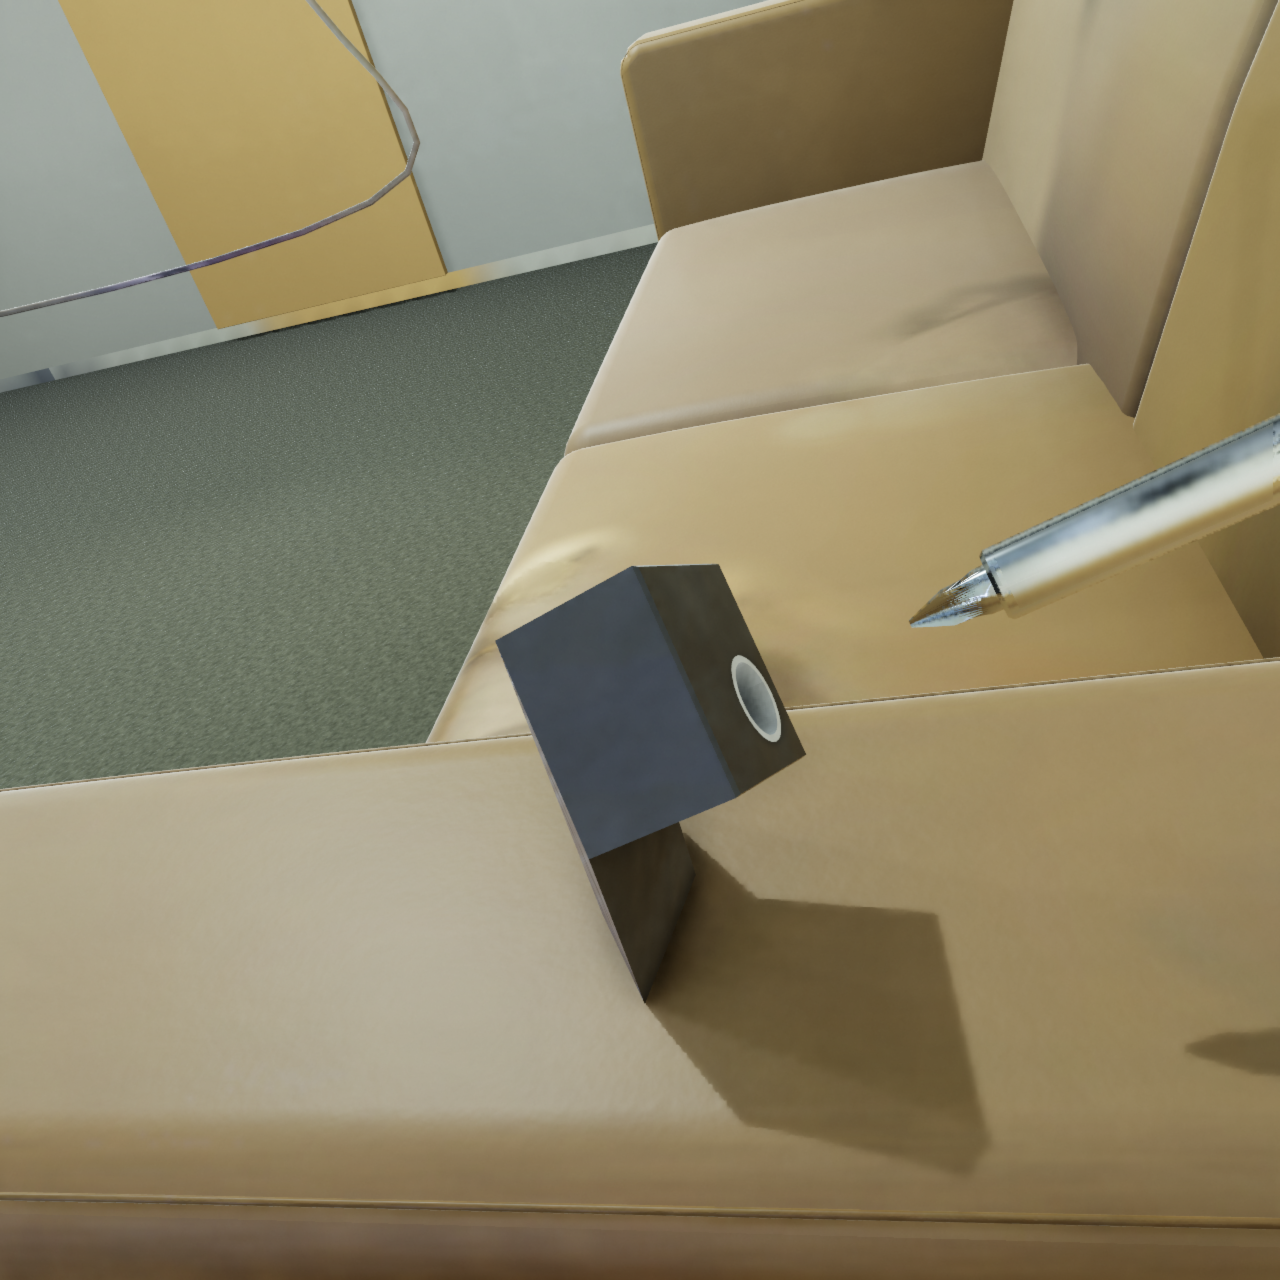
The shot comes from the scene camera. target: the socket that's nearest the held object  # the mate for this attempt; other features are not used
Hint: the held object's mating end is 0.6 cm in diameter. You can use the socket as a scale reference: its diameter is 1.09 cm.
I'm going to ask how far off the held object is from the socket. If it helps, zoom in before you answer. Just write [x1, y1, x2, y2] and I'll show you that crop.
[570, 340, 1210, 980]
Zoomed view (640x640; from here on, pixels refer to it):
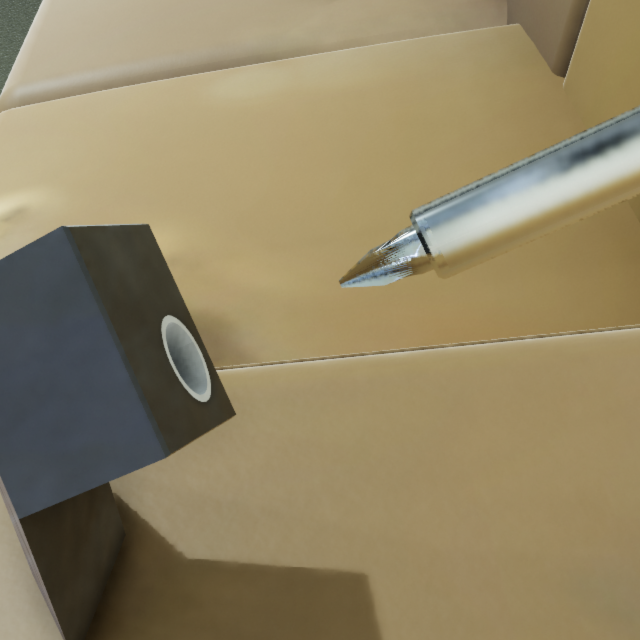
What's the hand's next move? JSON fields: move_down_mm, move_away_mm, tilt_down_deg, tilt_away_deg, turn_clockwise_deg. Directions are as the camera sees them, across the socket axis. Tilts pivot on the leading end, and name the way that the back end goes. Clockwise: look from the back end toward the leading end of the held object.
{"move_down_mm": 0.4, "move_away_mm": 4.2, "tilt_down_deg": -1, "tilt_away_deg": -5, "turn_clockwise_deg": 0}
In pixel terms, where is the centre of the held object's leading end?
(340, 283)
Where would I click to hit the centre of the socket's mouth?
(186, 358)
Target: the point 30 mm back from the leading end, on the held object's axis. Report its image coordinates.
(579, 177)
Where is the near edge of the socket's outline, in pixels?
(174, 364)
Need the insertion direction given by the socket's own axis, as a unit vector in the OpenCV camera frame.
[-0.81, 0.41, 0.41]
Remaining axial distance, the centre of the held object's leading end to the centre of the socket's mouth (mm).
24 mm
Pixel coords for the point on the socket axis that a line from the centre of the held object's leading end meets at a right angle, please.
(347, 284)
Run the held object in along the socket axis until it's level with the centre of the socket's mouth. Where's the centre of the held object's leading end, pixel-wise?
(175, 359)
